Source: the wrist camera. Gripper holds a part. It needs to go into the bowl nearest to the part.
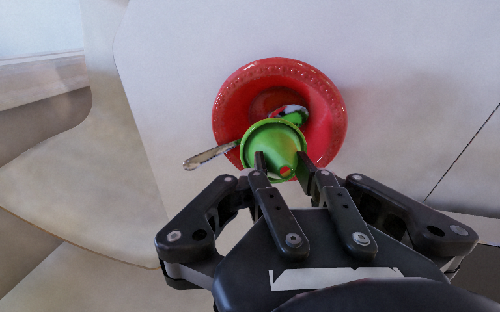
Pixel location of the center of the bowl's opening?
[273, 134]
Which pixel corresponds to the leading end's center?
[272, 150]
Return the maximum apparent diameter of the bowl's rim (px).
122 px
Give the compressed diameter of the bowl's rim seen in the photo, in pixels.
109 px
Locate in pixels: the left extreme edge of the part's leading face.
[240, 144]
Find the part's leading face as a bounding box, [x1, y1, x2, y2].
[240, 118, 304, 180]
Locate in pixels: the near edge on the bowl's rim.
[288, 70]
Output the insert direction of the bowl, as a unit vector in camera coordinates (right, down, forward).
[0.21, -0.55, 0.80]
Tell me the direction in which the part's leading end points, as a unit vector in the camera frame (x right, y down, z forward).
[-0.03, -0.26, 0.97]
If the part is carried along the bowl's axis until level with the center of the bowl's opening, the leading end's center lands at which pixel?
[274, 142]
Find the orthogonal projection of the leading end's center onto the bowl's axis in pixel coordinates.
[271, 141]
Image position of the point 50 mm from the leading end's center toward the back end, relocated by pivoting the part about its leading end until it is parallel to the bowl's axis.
[265, 181]
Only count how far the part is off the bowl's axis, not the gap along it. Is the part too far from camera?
Yes
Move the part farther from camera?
No
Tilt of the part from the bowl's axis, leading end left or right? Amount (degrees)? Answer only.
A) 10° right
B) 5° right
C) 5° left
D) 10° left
D
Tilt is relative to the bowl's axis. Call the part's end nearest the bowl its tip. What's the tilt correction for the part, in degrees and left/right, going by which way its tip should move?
10° right
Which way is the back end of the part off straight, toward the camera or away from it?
Toward the camera, by 22°.
